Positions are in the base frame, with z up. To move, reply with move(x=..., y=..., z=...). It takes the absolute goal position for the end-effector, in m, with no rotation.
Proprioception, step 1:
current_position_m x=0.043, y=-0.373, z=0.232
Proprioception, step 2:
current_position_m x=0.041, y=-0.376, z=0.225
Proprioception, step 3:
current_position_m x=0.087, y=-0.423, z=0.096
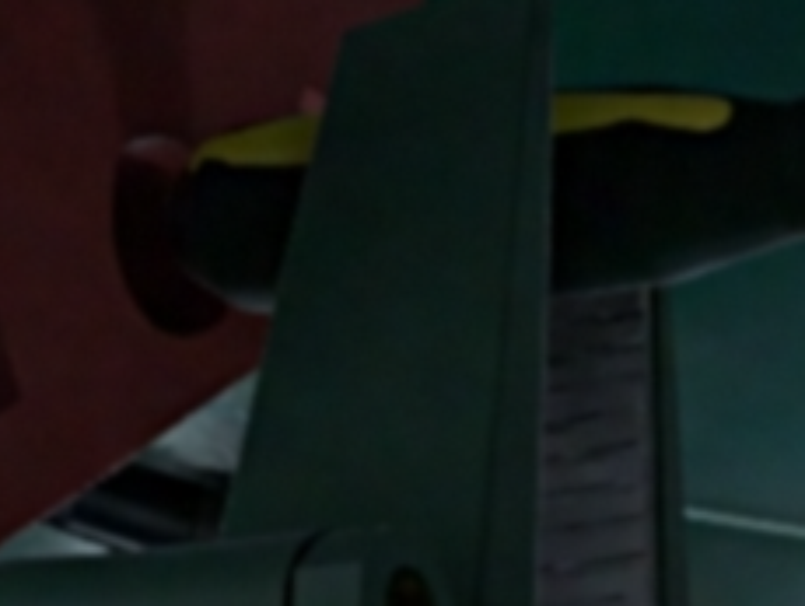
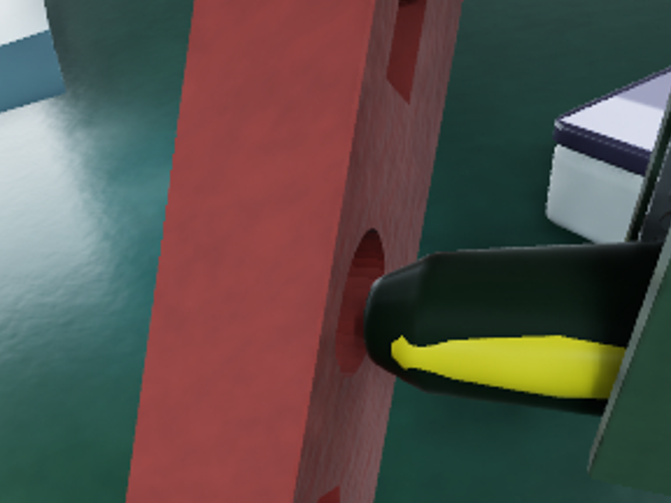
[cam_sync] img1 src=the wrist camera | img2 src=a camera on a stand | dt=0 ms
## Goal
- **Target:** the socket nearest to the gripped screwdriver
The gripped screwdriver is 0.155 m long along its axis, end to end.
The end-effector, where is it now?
x=0.087, y=-0.423, z=0.096
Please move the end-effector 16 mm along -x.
move(x=0.071, y=-0.423, z=0.096)
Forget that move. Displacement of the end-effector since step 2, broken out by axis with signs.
x=0.046, y=-0.047, z=-0.129
